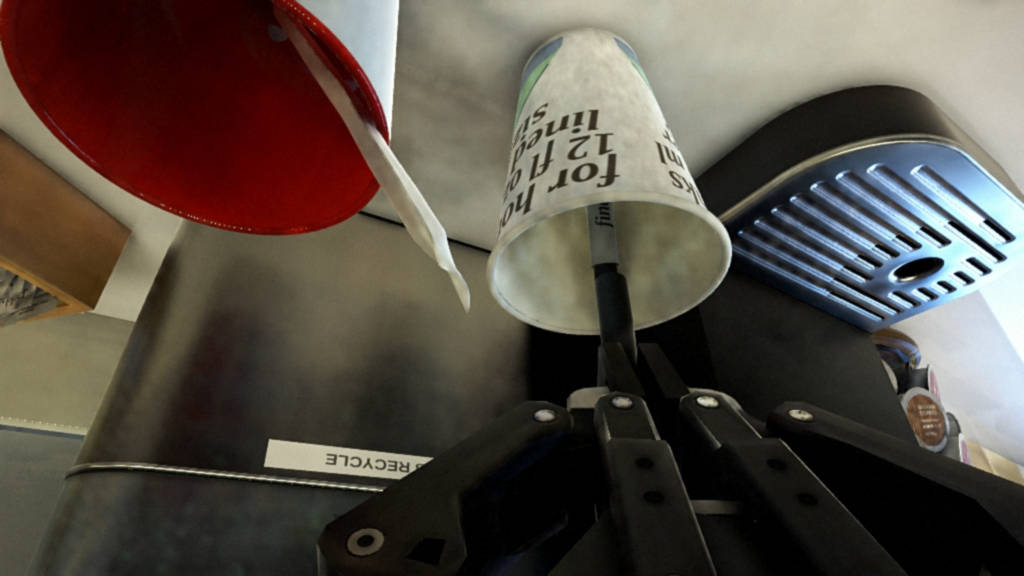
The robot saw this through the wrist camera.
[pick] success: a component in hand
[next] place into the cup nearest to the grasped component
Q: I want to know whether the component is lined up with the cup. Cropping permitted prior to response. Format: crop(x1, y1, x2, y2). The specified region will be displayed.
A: crop(420, 100, 800, 480)
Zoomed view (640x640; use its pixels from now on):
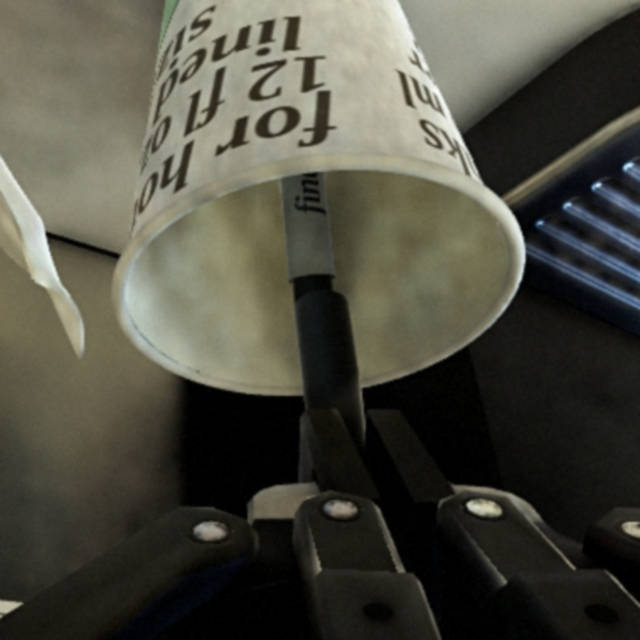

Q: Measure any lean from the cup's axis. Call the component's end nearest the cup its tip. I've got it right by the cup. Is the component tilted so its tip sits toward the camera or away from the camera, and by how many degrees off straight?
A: Tip away from the camera, 8°

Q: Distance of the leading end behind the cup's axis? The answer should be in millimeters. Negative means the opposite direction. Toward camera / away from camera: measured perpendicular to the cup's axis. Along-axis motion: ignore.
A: 0.6

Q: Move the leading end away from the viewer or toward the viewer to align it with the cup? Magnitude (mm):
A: 0.6 mm toward

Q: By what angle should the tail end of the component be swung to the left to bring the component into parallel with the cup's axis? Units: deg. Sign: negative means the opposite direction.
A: 0

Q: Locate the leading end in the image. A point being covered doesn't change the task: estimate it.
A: (321, 308)

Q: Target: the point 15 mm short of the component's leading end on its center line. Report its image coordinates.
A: (328, 361)

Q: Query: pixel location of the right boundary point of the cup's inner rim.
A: (511, 274)

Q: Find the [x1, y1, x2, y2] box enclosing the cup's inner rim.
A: [125, 171, 510, 391]

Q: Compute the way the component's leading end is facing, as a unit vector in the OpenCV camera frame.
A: [0.02, -0.75, 0.66]

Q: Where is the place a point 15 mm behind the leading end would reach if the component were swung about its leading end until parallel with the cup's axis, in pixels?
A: (329, 366)

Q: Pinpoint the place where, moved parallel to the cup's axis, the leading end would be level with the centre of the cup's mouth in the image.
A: (320, 302)
